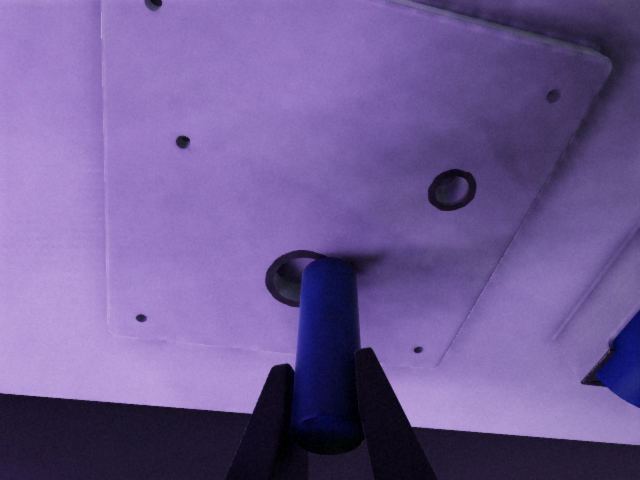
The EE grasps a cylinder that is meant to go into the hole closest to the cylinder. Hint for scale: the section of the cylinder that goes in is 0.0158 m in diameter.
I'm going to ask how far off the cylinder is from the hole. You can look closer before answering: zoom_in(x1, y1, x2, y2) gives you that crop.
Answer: zoom_in(180, 130, 510, 460)
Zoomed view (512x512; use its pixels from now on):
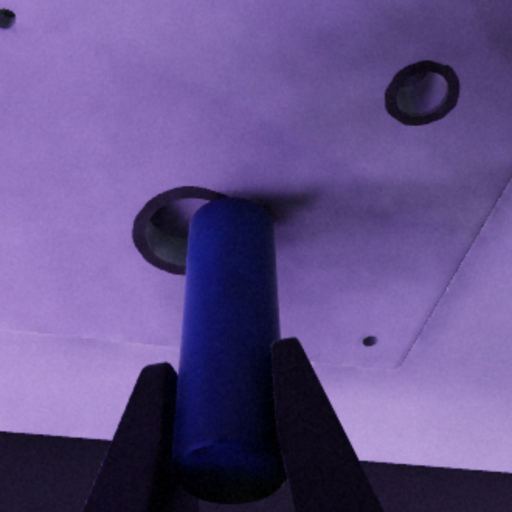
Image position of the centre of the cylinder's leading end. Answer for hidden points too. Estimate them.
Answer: [231, 228]
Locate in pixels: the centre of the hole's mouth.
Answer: [190, 233]
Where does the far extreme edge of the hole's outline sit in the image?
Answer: [194, 266]
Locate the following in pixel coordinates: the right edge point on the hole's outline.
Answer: [236, 229]
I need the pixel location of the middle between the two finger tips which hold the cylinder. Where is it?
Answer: [220, 366]
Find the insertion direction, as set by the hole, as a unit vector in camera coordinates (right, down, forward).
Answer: [-0.07, -0.60, 0.80]
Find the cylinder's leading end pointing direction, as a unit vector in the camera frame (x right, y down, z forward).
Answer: [0.03, -0.61, 0.79]
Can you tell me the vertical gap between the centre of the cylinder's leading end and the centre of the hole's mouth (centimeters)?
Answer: 0.2 cm
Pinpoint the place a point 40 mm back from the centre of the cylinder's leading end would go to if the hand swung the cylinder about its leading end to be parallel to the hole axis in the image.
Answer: [254, 412]
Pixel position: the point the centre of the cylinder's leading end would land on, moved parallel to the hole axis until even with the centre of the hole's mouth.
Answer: [230, 221]
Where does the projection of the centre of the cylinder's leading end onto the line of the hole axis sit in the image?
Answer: [191, 240]
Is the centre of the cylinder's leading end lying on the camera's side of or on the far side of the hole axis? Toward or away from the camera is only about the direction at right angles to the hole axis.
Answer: Camera's side
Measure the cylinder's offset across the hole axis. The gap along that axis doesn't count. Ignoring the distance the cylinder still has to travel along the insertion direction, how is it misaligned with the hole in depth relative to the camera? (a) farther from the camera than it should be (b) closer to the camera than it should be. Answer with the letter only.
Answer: b
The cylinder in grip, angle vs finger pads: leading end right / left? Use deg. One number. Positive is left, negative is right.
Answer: -1
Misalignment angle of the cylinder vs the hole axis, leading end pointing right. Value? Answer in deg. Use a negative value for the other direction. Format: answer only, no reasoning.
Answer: 5
